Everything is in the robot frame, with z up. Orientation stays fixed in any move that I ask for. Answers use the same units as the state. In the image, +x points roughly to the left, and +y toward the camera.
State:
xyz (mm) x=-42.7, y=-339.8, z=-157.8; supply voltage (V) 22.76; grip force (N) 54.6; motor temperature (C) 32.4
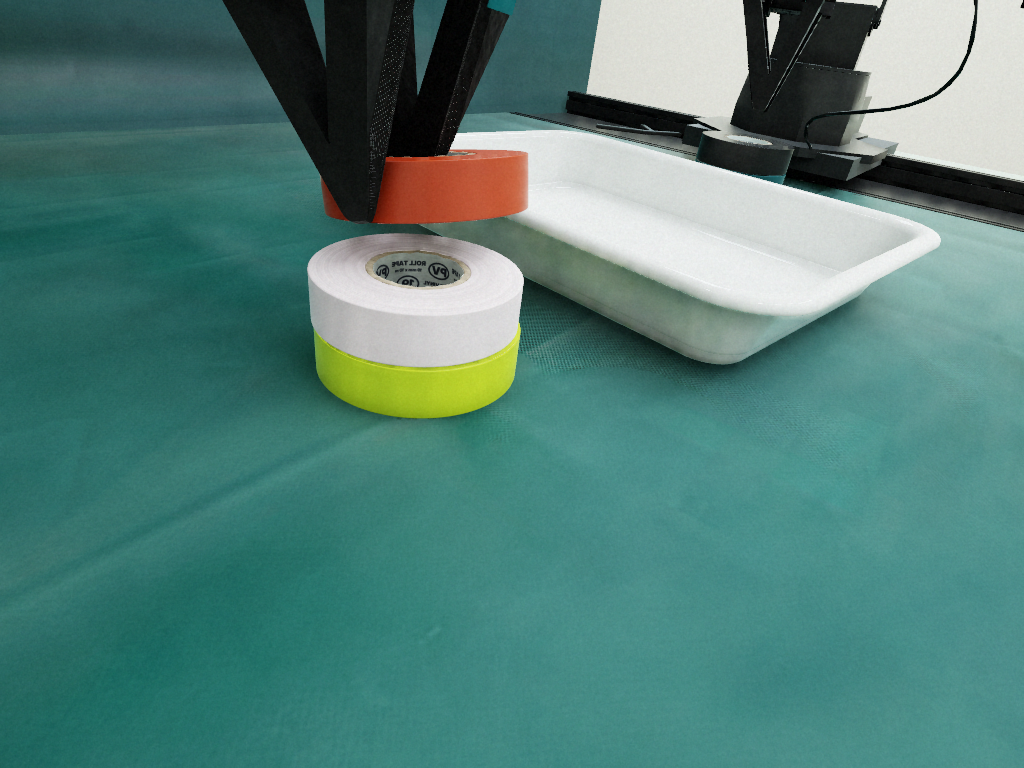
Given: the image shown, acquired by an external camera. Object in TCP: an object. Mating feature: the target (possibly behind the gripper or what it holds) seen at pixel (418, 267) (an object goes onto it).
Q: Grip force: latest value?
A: 54.6 N
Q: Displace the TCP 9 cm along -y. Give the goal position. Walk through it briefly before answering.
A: Now at x=-42.7, y=-339.8, z=-157.8
Move by x=0.0, y=-90.0, z=0.0
x: -42.7 + 0.0 = -42.7
y: -339.8 - 90.0 = -429.8
z: -157.8 + 0.0 = -157.8
Answer: x=-42.7, y=-429.8, z=-157.8
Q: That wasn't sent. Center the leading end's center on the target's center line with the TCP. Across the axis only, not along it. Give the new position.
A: x=-39.2, y=-318.6, z=-157.8
